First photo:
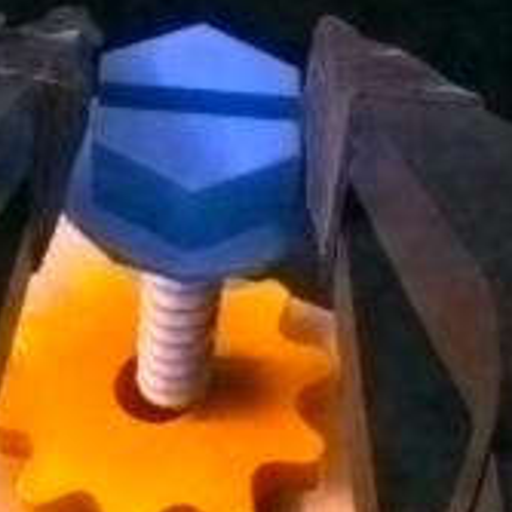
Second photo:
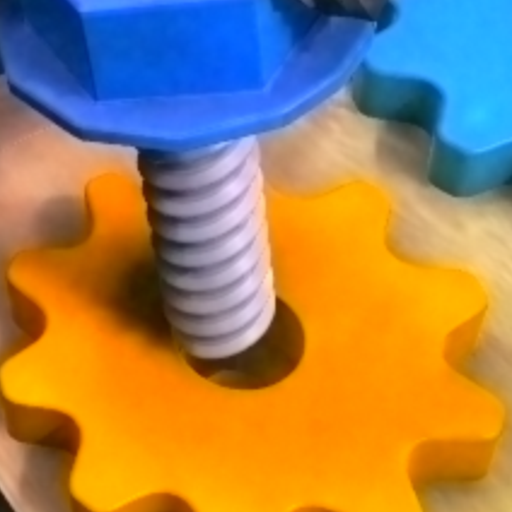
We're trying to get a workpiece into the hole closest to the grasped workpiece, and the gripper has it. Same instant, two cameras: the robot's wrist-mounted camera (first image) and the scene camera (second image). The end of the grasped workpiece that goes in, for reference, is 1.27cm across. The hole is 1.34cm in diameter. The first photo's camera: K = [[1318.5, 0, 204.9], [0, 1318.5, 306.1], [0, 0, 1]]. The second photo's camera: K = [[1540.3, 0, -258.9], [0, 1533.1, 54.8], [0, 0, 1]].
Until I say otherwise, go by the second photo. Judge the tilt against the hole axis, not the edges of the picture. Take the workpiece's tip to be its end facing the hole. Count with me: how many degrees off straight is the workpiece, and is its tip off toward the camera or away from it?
3 degrees, toward the camera.
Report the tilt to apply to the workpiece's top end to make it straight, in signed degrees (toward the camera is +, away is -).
+3°
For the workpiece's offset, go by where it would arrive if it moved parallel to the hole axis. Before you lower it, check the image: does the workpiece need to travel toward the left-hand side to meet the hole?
No
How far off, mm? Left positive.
2.3 mm
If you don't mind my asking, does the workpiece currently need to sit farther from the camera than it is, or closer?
closer
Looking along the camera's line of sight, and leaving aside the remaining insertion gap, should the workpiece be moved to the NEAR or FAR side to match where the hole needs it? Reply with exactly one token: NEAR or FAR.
NEAR
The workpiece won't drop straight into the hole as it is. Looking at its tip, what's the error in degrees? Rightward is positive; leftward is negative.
+6°
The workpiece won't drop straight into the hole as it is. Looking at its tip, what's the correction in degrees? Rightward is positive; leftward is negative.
-6°
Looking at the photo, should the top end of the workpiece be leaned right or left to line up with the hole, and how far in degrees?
Right, 6°
